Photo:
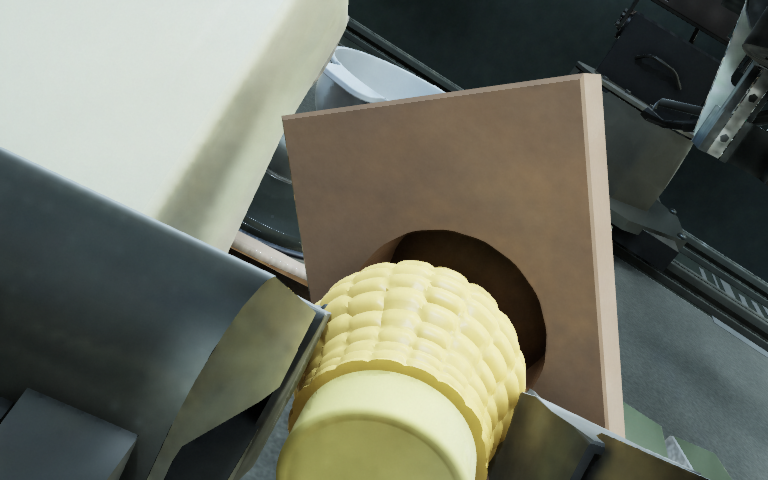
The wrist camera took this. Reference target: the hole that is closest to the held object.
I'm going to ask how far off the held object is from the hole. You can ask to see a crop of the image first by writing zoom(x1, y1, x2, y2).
zoom(190, 70, 600, 480)
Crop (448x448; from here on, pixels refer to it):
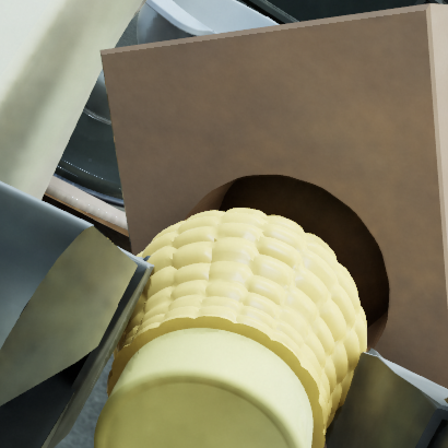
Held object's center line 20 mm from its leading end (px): (221, 385)
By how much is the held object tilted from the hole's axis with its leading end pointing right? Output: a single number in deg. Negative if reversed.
-11
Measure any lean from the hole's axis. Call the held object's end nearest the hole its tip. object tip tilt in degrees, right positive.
-11
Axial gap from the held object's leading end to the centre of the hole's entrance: 13.7 mm
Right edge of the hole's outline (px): (390, 302)
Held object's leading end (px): (243, 313)
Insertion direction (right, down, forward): [0.38, -0.22, 0.90]
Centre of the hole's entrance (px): (274, 285)
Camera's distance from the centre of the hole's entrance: 13.2 cm
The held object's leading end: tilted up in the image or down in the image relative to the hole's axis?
Up
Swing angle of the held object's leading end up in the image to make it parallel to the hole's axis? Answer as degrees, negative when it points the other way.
-6
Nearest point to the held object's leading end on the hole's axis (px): (249, 314)
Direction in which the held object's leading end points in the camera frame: [0.19, -0.33, 0.93]
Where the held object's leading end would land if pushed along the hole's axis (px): (268, 285)
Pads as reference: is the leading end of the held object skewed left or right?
Right
